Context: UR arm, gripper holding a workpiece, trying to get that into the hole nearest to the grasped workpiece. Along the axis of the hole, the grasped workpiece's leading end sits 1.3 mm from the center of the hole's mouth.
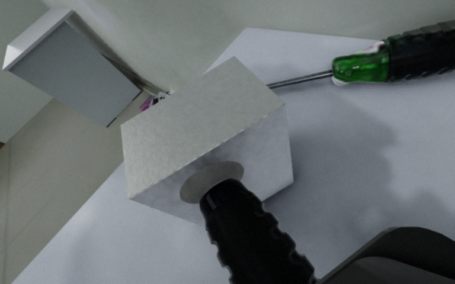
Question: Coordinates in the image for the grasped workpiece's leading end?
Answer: (216, 188)
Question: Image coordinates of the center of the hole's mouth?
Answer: (213, 184)
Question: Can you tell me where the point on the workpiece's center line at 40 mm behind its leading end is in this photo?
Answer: (259, 255)
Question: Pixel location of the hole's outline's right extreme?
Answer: (244, 169)
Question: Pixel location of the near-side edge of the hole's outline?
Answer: (205, 166)
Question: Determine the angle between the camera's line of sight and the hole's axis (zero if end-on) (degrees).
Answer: 62°
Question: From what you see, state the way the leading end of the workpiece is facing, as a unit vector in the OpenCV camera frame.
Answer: [-0.55, -0.68, 0.48]
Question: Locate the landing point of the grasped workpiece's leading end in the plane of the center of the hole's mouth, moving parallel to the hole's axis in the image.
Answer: (215, 186)
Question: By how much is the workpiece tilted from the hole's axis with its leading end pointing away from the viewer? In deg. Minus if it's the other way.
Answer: -7
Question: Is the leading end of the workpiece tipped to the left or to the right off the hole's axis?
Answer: Left
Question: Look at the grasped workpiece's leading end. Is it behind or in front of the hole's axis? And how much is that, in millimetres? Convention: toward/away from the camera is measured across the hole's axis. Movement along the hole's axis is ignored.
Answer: Behind, 3.5 mm
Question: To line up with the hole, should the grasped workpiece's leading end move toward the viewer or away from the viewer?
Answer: Toward
